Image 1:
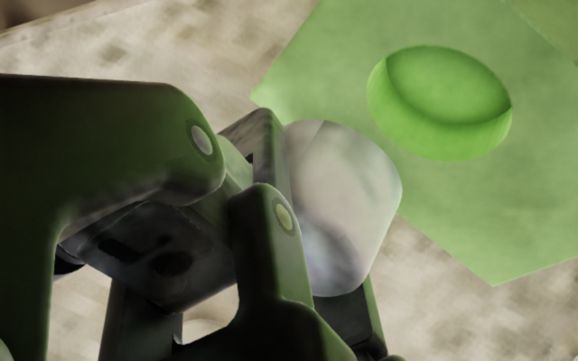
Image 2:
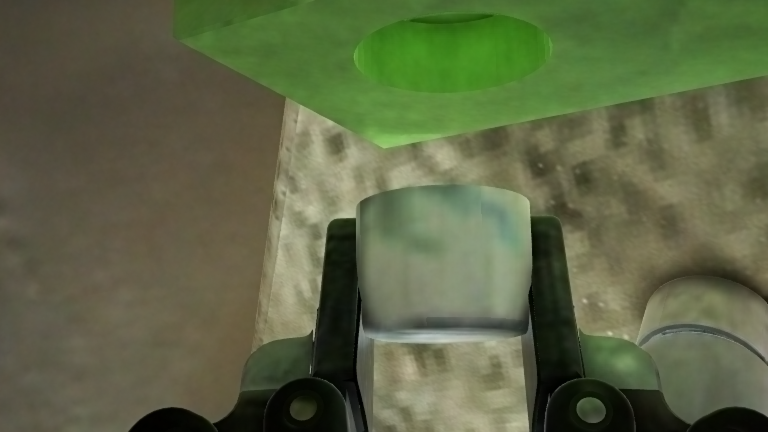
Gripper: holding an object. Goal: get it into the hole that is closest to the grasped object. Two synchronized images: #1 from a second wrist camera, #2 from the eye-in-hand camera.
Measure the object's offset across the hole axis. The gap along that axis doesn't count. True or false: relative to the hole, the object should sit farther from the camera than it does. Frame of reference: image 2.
False
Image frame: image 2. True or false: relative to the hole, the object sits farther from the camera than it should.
True
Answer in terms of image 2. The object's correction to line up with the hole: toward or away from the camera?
Toward
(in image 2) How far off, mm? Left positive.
3 mm
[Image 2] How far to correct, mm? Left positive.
-3 mm
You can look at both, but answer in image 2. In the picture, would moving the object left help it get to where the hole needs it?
No
